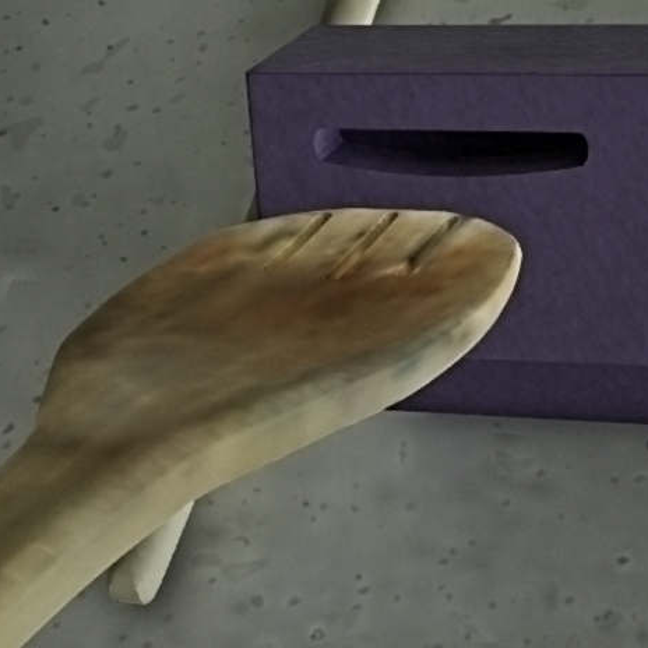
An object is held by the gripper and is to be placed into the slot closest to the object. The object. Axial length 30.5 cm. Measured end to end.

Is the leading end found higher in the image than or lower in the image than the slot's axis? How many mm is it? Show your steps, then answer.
Leading end at [399, 217], slot at [449, 153]
Gap along the axis ≈ 31.2 mm
Pushed straight in, it lands at [455, 162]
Its miss has a component of 8.0 px toward the bottom of the picture
Scale that way ≈ 5.83 px/mm
Offset = 8.0 / 5.83 = 1.4 mm
Answer: Lower, 1.4 mm
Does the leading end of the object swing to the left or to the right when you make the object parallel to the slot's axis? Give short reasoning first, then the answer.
Leading end at [399, 217]
50 mm back along its center line: [279, 328]
If it were straight, that would be at [289, 325]
The difference has a component of 9.8 px to the left
At about 6.98 px/mm, that's 9.8 / 6.98 = 1.4 mm
Its tail end leans asin(1.4 / 50) = 2° that way, so its leading end points to the right
Answer: Left
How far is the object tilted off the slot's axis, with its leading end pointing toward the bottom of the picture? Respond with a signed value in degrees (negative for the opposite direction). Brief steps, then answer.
Leading end at [399, 217]
50 mm back along its center line: [279, 328]
If it were straight, that would be at [289, 325]
The difference has a component of 4.3 px toward the bottom of the picture
At about 6.92 px/mm, that's 4.3 / 6.92 = 0.6 mm
Its tail end leans asin(0.6 / 50) = 1° that way, so its leading end points toward the top of the picture
Answer: -1
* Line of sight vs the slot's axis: 23°
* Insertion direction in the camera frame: [0.30, -0.29, 0.91]
